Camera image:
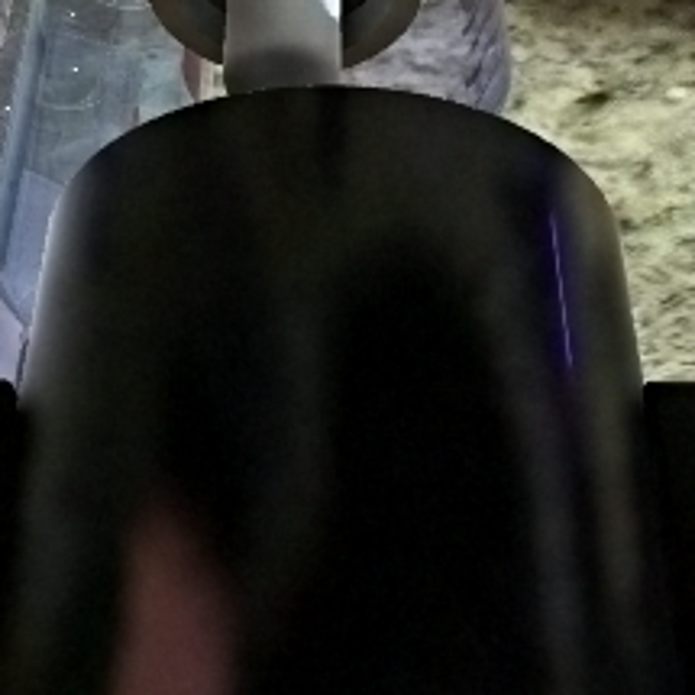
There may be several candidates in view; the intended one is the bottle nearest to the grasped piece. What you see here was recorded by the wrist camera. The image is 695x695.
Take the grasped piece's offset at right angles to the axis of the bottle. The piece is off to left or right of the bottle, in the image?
Right

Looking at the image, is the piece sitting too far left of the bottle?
No

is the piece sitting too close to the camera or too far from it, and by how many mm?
too far from the camera, 1.5 mm

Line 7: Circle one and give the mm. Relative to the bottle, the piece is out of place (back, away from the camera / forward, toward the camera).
Back, away from the camera, 1.5 mm

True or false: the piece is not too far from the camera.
False
